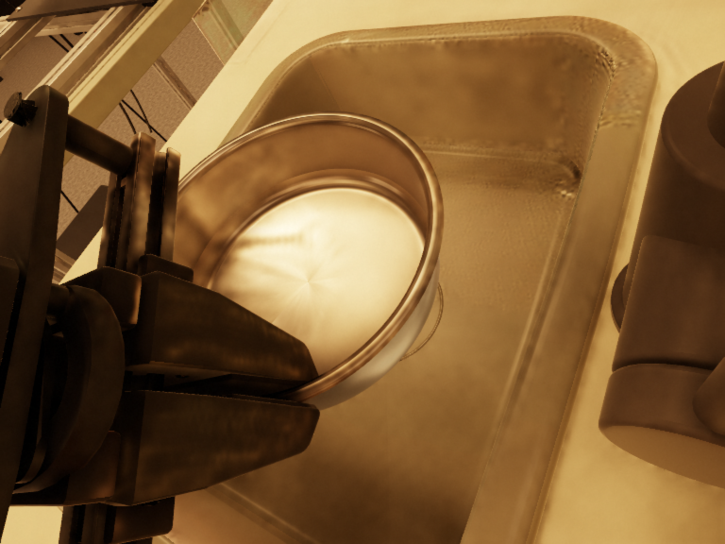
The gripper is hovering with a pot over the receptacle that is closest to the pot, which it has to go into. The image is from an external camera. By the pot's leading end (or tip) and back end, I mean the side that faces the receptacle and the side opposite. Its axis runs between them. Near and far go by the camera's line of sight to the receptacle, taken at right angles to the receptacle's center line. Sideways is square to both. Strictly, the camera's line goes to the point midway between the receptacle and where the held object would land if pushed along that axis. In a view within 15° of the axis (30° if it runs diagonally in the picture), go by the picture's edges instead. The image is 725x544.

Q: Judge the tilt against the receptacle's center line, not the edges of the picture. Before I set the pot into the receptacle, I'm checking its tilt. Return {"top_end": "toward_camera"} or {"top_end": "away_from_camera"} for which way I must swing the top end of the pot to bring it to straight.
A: {"top_end": "away_from_camera"}
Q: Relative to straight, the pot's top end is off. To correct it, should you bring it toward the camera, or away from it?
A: away
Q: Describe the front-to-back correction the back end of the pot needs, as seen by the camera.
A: Leaning away from the camera
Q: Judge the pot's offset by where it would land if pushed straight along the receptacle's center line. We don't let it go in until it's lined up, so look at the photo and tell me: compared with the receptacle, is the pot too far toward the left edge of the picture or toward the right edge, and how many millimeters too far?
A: Toward the left edge, 18 mm
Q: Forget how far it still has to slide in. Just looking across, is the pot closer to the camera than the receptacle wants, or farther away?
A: closer
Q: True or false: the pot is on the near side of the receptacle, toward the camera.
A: True
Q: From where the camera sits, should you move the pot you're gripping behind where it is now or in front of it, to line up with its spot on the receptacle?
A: Behind
